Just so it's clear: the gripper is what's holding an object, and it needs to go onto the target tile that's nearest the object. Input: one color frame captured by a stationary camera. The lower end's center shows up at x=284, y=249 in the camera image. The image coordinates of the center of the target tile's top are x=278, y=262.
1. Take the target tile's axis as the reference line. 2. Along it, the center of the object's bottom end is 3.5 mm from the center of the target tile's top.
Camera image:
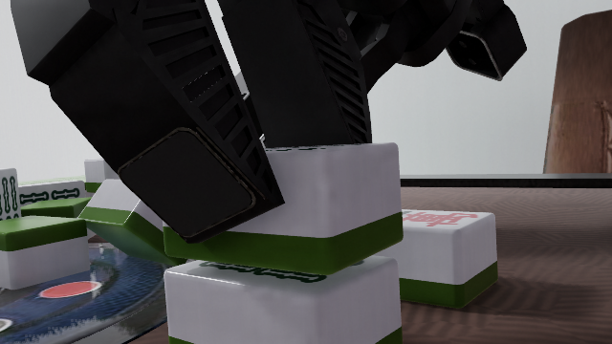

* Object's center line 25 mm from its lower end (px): x=277, y=149
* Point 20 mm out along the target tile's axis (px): x=273, y=183
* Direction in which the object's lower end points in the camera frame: [0.06, 1.00, 0.07]
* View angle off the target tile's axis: 77 degrees
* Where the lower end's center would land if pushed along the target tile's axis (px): x=285, y=263
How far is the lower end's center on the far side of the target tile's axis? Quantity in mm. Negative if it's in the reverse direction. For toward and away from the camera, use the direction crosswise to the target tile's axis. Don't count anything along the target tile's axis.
-0.8
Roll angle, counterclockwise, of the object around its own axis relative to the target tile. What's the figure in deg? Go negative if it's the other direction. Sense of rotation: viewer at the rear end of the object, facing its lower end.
4
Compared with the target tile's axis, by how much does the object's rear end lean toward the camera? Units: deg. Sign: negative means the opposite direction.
0
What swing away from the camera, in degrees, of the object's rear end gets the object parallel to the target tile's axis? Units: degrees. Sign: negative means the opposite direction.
0
